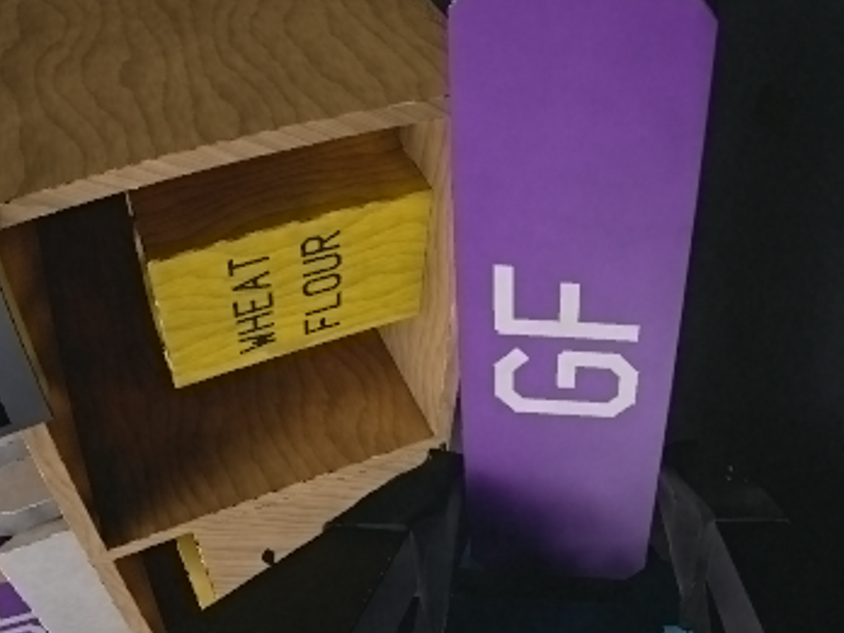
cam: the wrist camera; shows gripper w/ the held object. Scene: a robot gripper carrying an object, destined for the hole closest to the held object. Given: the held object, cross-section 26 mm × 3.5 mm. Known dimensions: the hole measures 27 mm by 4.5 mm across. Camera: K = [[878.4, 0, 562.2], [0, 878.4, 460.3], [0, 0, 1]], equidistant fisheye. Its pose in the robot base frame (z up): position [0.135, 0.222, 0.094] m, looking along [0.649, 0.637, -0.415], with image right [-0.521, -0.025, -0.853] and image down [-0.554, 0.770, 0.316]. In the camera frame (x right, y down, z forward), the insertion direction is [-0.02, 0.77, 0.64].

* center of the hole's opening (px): (526, 584)
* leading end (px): (557, 568)
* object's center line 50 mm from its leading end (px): (571, 277)
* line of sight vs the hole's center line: 42°
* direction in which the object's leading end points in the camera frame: [-0.04, 0.74, 0.67]
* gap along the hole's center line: 1.2 mm
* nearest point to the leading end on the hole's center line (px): (526, 579)
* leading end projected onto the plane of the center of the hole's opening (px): (557, 573)
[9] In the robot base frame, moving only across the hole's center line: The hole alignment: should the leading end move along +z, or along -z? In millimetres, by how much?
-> +z, 5.2 mm
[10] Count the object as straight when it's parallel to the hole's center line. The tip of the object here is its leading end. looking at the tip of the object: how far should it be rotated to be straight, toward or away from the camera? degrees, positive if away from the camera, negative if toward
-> -3°
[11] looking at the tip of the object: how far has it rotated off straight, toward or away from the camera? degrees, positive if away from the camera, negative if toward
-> +3°
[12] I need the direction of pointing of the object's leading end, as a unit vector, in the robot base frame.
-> [0.05, 1.00, -0.02]
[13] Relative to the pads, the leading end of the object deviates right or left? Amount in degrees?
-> left, 2°
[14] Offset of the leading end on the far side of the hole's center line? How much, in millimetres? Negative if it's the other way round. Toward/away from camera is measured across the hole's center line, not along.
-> 2.5
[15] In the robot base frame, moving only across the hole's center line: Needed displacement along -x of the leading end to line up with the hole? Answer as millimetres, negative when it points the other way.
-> -0.2
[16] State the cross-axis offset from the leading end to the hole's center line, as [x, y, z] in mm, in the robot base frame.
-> [0.2, 0.0, 5.2]
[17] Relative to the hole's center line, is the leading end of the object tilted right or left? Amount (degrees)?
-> left, 1°
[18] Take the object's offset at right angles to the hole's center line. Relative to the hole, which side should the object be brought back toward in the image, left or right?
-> Left
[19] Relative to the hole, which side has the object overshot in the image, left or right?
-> Right
